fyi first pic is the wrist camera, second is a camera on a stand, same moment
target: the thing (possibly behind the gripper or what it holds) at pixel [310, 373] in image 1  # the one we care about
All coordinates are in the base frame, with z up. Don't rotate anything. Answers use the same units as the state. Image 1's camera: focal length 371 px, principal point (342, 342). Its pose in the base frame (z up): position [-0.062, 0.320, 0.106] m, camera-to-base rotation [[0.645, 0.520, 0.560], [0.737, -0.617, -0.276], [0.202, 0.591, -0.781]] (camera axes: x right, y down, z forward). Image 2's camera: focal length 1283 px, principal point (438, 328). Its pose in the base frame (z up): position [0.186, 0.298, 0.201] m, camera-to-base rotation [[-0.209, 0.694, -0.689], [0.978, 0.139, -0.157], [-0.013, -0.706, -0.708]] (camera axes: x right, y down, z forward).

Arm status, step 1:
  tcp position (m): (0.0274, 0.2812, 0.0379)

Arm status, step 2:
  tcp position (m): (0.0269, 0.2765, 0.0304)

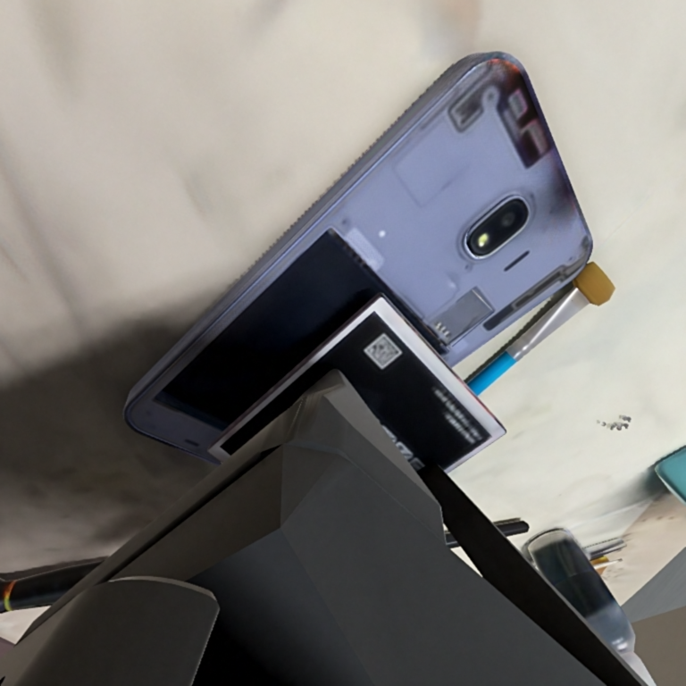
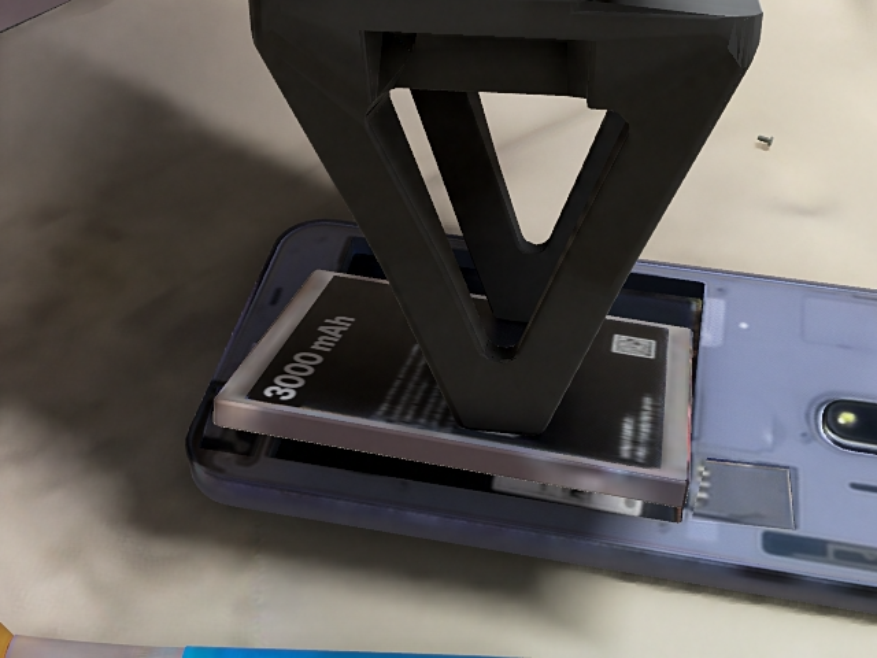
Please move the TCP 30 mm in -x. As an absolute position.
(-0.0031, 0.2765, 0.0304)

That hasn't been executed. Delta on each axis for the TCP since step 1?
(-0.0005, -0.0047, -0.0075)

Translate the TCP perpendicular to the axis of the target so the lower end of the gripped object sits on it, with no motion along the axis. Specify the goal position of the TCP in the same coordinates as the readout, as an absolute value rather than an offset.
(0.0066, 0.2782, 0.0304)
